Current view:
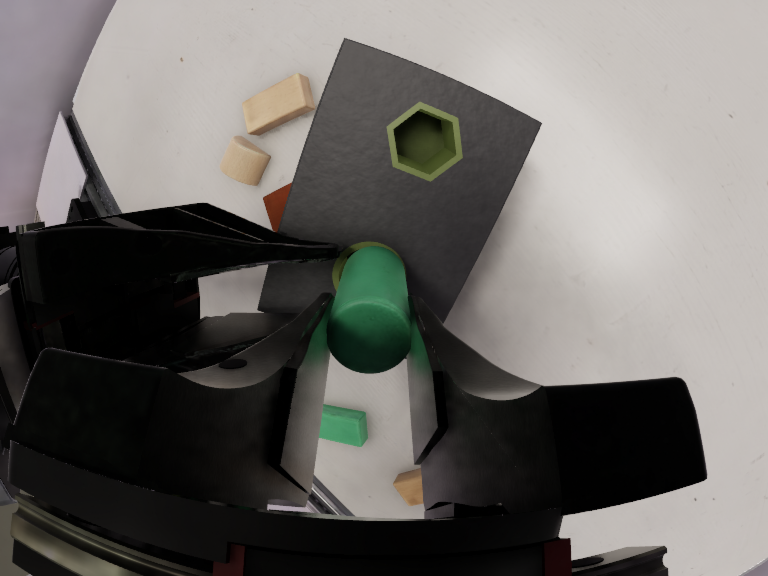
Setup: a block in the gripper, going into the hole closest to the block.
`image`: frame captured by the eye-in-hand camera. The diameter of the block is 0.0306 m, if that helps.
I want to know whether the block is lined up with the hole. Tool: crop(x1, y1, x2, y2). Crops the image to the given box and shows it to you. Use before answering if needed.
crop(280, 200, 490, 410)
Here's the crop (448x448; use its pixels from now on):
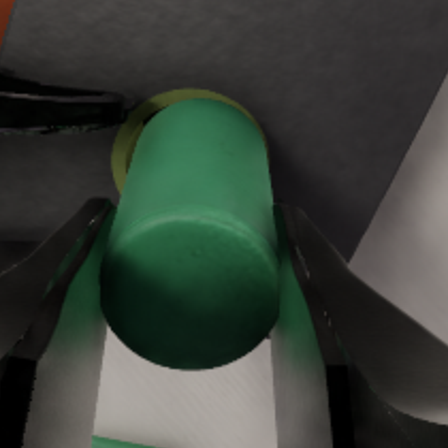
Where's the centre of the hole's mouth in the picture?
(190, 164)
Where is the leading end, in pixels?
(200, 160)
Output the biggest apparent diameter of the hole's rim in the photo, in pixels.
131 px
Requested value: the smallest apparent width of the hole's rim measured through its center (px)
119 px
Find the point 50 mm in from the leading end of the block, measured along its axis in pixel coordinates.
(192, 262)
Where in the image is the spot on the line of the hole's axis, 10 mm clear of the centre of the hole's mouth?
(188, 183)
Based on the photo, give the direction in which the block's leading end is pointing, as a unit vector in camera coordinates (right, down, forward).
[0.00, -0.38, 0.92]
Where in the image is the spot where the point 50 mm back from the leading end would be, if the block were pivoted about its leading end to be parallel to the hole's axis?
(192, 280)
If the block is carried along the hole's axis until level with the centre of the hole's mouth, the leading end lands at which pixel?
(201, 150)
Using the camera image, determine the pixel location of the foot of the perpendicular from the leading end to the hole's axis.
(189, 174)
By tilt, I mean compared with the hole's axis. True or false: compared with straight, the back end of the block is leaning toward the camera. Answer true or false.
true
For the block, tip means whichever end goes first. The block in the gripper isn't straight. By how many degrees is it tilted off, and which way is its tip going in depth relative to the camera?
4.2°, tip away from the camera
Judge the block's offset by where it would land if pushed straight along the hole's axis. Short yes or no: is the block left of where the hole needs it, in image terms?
No
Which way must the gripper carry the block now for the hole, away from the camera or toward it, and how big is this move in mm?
Away from the camera, 3.7 mm.
